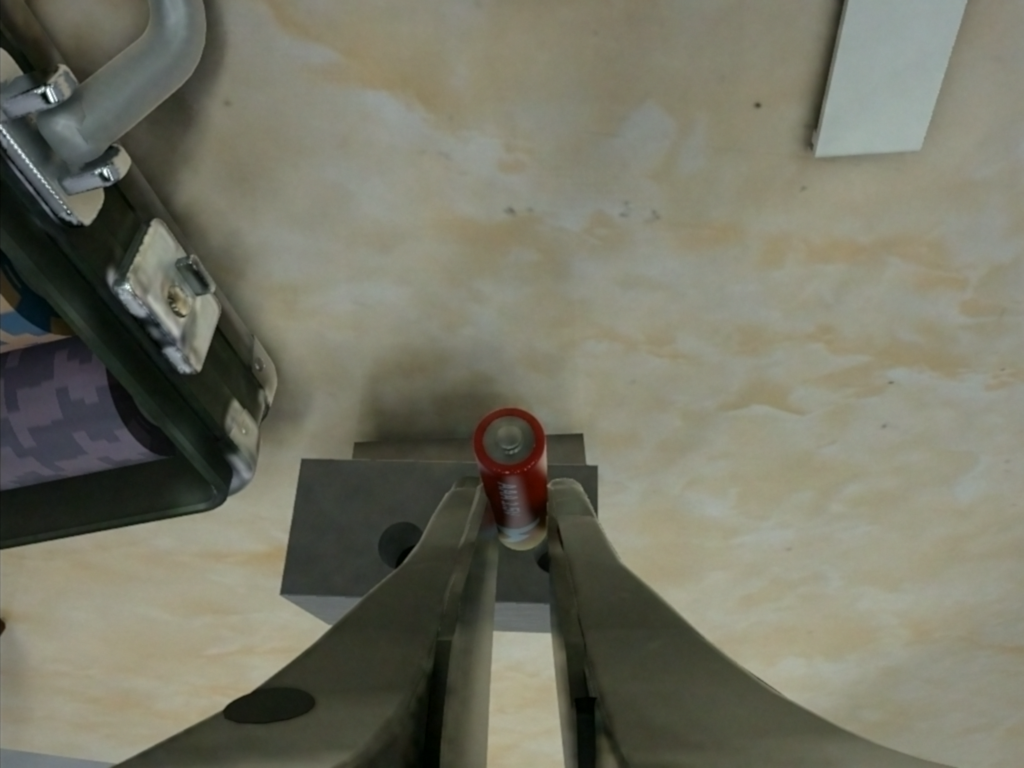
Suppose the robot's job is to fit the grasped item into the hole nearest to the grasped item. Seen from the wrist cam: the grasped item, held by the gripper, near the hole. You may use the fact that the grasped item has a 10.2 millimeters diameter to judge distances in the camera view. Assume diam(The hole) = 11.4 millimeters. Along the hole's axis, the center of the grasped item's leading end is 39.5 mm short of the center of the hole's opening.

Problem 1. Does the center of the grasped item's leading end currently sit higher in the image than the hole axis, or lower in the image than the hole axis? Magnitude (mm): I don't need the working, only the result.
Lower, 4 mm
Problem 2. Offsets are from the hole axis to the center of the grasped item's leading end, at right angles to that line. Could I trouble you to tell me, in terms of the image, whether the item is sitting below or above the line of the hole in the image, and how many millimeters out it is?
Below, 4 mm
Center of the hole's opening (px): (557,550)
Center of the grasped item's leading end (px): (521,524)
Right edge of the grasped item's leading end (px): (548,523)
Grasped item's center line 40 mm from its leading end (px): (510,447)
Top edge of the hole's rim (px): (556,526)
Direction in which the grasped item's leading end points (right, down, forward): [0.05, 0.43, 0.90]
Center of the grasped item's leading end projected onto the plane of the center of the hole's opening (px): (528,569)
